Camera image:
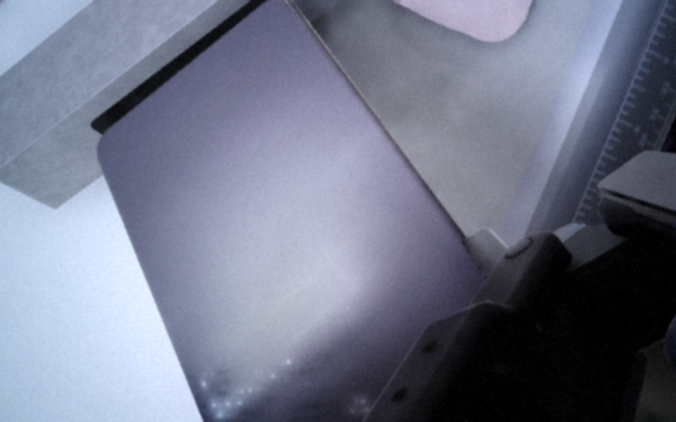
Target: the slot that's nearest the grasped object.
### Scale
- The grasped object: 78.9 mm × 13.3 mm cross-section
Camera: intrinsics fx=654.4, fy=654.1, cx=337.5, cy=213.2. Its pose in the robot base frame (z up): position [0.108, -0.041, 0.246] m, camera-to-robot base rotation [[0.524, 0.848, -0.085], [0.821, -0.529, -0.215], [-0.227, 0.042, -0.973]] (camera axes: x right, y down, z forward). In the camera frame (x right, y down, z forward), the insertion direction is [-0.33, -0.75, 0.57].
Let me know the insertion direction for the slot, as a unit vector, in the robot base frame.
[-0.86, 0.00, -0.51]
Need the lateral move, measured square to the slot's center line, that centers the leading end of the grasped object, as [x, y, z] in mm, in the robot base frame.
[1.9, -1.4, -3.3]
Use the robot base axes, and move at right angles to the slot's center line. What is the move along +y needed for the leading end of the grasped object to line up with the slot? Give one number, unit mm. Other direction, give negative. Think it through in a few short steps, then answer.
Move right ≈ 0.3 mm, along [0.22, 0.91, -0.36]
Move to the far side ≈ 4.0 mm, along [0.47, -0.43, -0.78]
y: 0.3 × 0.91 + 4.0 × -0.43 = -1.4 mm
Answer: -1.4
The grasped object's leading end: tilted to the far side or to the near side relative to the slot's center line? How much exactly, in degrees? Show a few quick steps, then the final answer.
Leading end at (193, 75)
50 mm back along its center line: (255, 188)
If it were straight, that would be at (230, 189)
The difference has a component of 8.7 px to the far side
At about 2.31 px/mm, that's 8.7 / 2.31 = 3.8 mm
Its tail end leans asin(3.8 / 50) = 4° that way, so its leading end points to the near side
Answer: 4 degrees to the near side
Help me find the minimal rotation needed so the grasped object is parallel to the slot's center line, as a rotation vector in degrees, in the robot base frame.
[3, -7, -4]
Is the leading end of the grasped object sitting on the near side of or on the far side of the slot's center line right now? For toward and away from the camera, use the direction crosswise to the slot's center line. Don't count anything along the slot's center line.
Near side
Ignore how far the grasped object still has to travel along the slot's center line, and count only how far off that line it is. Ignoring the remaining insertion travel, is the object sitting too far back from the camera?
No.
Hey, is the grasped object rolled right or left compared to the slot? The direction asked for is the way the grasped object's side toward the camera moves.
Right
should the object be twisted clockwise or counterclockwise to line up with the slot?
counterclockwise
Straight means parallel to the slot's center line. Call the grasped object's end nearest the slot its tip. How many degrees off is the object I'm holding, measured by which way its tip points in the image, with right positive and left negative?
-8°
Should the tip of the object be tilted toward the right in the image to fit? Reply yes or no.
yes
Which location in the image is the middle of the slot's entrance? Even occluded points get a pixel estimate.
(191, 68)
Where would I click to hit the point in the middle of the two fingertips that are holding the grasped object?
(357, 357)
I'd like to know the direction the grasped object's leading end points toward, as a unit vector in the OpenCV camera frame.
[-0.46, -0.74, 0.49]
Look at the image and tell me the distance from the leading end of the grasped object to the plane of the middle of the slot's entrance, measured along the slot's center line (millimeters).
8.5
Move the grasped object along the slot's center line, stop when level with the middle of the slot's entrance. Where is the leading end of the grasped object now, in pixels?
(187, 59)
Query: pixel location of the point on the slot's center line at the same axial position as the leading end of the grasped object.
(197, 84)
